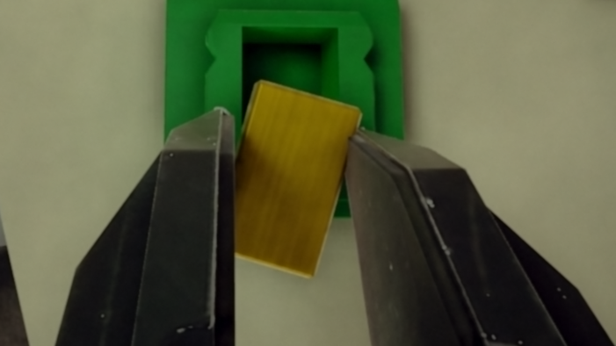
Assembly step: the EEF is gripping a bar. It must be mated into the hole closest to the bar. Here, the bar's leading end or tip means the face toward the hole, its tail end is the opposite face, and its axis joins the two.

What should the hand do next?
Swing the bar's tail end 4 degrees right and 8 degrees up in the image, pivoting on its leading end. Roll it 16 degrees counterclockwise, as seen from its tail end. Move the bar 0.27 cm right and 1.14 cm up in the image. Then push it straight in.
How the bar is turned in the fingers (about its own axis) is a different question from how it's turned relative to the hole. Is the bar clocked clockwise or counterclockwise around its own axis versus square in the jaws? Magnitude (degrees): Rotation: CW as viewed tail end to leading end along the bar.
clockwise, 16 degrees
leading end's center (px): (280, 167)
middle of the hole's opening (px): (290, 102)
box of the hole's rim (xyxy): [240, 25, 341, 182]
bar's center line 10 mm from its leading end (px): (284, 176)
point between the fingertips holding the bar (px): (283, 146)
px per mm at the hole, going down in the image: 5.6
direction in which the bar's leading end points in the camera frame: [0.02, 0.01, 1.00]
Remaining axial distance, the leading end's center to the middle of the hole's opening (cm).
Hard to tell when looking along the axis: probably 0.00 to 0.80 cm. A side view would settle it.
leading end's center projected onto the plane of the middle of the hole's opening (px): (276, 167)
